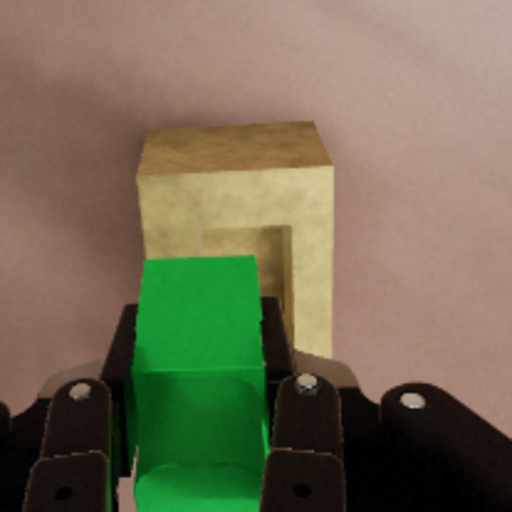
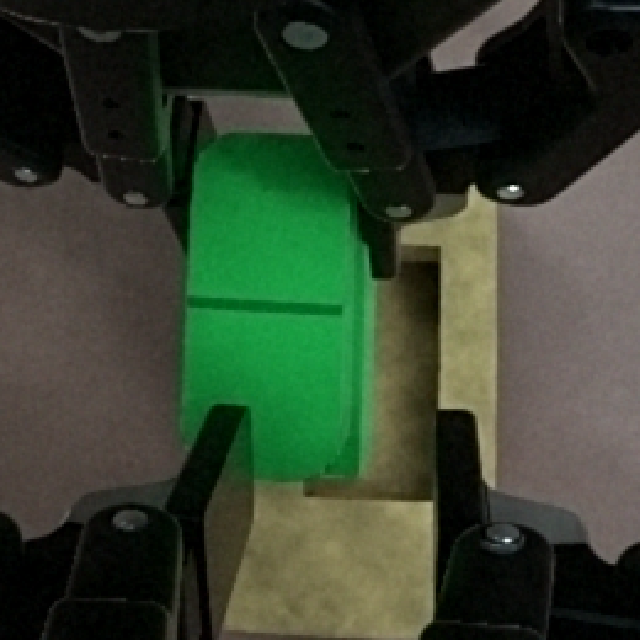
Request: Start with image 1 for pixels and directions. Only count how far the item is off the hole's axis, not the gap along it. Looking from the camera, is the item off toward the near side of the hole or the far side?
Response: Near side
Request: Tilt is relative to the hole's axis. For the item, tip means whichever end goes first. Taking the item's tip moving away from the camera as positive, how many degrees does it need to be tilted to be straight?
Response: 5°
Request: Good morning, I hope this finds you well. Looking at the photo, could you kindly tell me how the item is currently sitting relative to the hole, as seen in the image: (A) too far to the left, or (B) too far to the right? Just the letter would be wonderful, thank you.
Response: A
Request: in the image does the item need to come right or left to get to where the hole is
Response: right
